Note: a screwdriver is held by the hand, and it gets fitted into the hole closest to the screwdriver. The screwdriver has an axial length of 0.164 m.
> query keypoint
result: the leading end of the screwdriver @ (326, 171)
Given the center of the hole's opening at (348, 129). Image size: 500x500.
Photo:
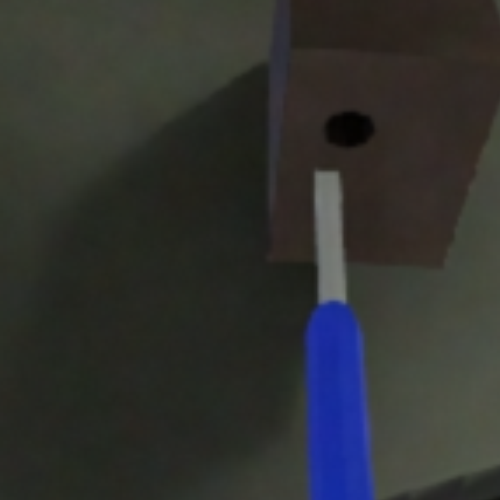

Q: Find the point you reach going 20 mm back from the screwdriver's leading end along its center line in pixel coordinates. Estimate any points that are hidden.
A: (331, 271)
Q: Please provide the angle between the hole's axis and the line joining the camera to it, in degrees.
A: 36.8
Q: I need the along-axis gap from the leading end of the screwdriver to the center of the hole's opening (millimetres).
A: 7
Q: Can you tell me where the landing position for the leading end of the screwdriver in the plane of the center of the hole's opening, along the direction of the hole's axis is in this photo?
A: (325, 142)
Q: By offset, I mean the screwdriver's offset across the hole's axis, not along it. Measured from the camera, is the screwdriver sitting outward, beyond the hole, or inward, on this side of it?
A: Outward
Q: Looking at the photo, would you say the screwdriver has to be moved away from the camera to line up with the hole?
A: No
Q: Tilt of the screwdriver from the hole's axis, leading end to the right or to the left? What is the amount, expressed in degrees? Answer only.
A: 0.4° right
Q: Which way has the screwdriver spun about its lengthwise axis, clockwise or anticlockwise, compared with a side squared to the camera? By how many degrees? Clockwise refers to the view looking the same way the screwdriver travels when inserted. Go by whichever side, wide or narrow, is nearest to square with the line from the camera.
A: 7.8° clockwise
